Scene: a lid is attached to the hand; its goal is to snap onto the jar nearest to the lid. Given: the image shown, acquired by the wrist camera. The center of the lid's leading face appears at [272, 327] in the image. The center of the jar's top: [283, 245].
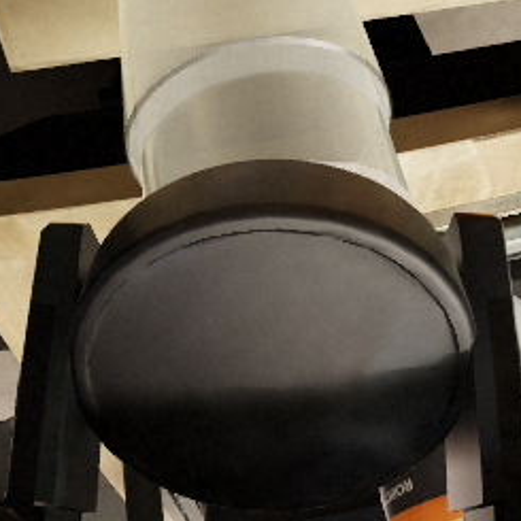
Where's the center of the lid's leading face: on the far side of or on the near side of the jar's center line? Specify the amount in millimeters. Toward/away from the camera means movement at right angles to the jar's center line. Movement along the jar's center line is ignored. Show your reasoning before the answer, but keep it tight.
Leading end at [272, 327], jar at [283, 245]
Gap along the axis ≈ 16.1 mm
Pushed straight on, it lands at [254, 230]
Its miss has a component of 20.7 px to the near side
Scale that way ≈ 3.56 px/mm
Offset = 20.7 / 3.56 = 5.8 mm
=> Near side, 5.8 mm

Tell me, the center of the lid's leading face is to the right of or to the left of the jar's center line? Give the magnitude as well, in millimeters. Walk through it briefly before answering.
Leading end at [272, 327], jar at [283, 245]
Gap along the axis ≈ 16.1 mm
Pushed straight on, it lands at [254, 230]
Its miss has a component of 25.8 px left
Scale that way ≈ 6.78 px/mm
Offset = 25.8 / 6.78 = 3.8 mm
=> Left, 3.8 mm

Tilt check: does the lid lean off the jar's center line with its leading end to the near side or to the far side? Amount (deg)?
Far side, 27°

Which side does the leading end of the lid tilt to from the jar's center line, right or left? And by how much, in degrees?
Right, 6°

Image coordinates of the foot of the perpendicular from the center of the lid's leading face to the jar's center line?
[303, 339]
